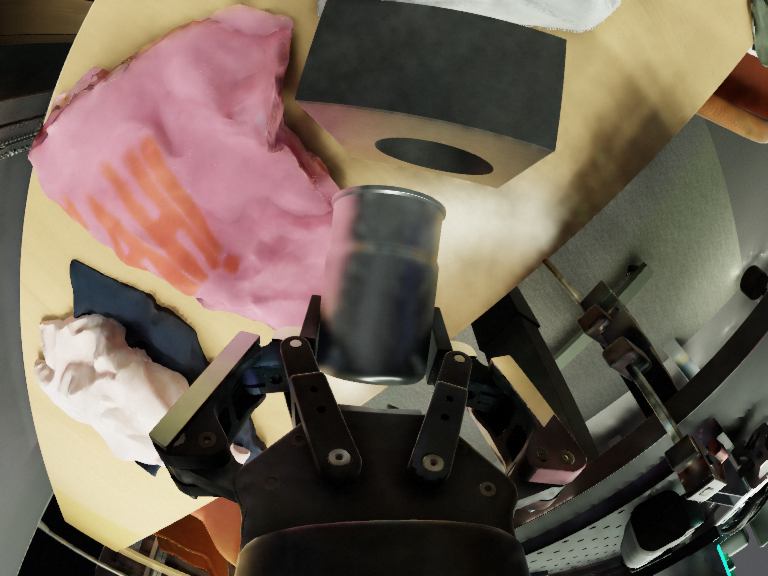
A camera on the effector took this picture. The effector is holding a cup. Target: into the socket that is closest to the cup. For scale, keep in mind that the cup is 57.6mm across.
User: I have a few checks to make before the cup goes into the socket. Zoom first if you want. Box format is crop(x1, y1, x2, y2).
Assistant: crop(200, 60, 620, 480)
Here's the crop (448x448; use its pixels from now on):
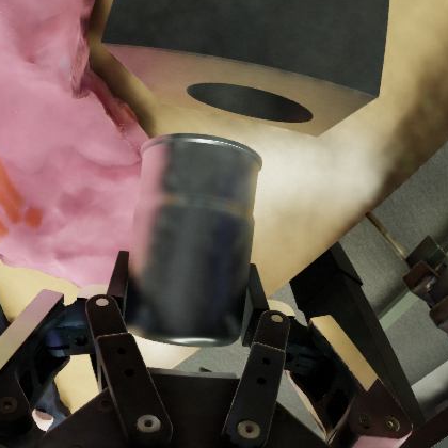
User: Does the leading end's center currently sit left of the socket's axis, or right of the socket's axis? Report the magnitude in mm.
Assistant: 17 mm left
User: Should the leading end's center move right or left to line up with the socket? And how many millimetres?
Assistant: 17 mm right
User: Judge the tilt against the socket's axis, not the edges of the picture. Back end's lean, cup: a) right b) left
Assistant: a
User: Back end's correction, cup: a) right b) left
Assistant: b
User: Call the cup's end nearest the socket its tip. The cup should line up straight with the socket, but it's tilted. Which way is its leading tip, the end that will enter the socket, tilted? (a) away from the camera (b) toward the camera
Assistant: a
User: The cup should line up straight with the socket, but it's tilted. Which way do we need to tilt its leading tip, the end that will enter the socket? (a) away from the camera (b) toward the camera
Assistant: b
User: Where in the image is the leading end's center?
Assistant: (201, 158)
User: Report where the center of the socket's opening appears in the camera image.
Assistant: (249, 104)
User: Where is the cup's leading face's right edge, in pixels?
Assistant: (261, 165)
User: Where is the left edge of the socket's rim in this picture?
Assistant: (186, 91)
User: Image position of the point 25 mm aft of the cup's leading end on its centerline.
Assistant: (195, 209)
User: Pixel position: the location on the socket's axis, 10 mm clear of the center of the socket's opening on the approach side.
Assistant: (245, 124)
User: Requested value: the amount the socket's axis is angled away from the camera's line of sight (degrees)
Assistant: 77
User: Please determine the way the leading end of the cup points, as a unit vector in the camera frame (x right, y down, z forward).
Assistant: [0.11, -0.99, 0.11]
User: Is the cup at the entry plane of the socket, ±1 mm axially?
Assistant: no
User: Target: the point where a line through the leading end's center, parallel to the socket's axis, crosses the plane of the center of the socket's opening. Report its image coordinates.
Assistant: (215, 96)
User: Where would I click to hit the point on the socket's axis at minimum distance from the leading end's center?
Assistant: (236, 165)
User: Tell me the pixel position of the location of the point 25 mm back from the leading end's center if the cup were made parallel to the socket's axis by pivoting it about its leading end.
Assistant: (190, 209)
